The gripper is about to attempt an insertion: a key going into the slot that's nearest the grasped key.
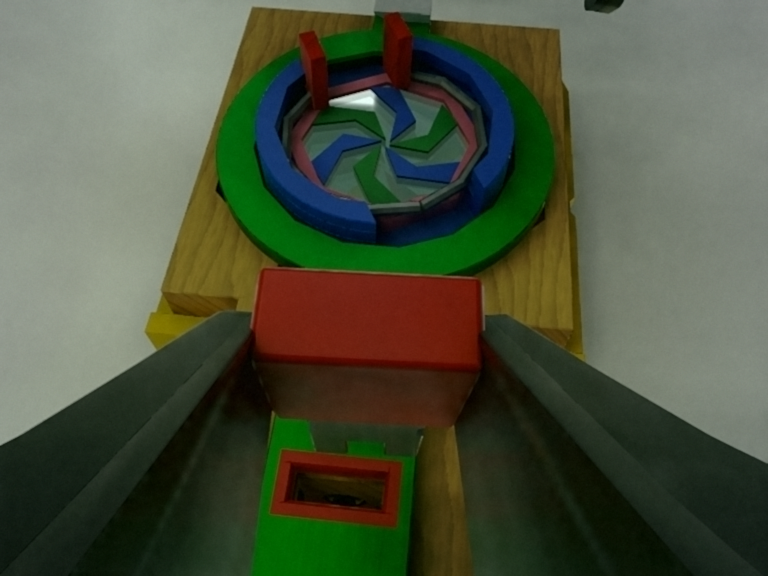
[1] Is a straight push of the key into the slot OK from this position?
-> No. Swing the key's upper end 4° up in the image, pivoting on its bottom. Roll it 3° clockwise, as seen from its upper end. Shift the key 5.6 mm left and 2.8 mm down in the image. Then slide it straight in.
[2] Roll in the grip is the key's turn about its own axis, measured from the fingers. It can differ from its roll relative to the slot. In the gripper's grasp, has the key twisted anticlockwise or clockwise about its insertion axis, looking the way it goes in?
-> Clockwise
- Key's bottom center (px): (366, 444)
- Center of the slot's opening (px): (337, 487)
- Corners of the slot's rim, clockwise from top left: (293, 464), (386, 474), (383, 510), (286, 500)
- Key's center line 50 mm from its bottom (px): (368, 323)
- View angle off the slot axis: 14°
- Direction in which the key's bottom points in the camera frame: [-0.03, 0.44, 0.90]
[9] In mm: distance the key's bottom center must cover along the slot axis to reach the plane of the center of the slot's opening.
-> Hard to tell when looking along the axis: about 12 to 26 mm. A look from the side would settle it.
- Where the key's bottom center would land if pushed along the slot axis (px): (367, 471)
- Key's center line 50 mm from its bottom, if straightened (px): (358, 289)
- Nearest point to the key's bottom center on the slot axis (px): (331, 461)
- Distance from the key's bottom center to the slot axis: 6.2 mm
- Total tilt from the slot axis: 4°
